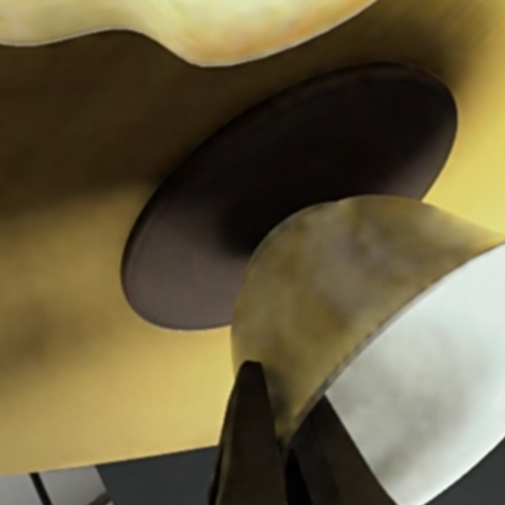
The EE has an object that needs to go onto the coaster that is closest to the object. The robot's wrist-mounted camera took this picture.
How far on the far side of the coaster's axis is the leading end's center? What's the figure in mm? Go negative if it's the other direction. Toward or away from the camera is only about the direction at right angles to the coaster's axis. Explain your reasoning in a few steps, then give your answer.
Leading end at (306, 264), coaster at (304, 219)
Gap along the axis ≈ 13.0 mm
Pushed straight on, it lands at (279, 224)
Its miss has a component of 9.5 px toward the camera
Scale that way ≈ 1.73 px/mm
Offset = 9.5 / 1.73 = 5.5 mm
Final answer: -5.5

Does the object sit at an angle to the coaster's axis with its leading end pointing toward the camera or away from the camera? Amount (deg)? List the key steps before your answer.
If it were straight, the object would be seen about 67° from end-on
It's seen about 52° from end-on
Its back end leans 67 - 52 = 15° toward the camera, so its leading end points away from the camera
Final answer: 15 degrees away

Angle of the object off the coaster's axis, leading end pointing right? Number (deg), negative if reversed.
-8
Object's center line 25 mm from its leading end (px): (366, 330)
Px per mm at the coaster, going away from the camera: 1.7
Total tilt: 17 degrees
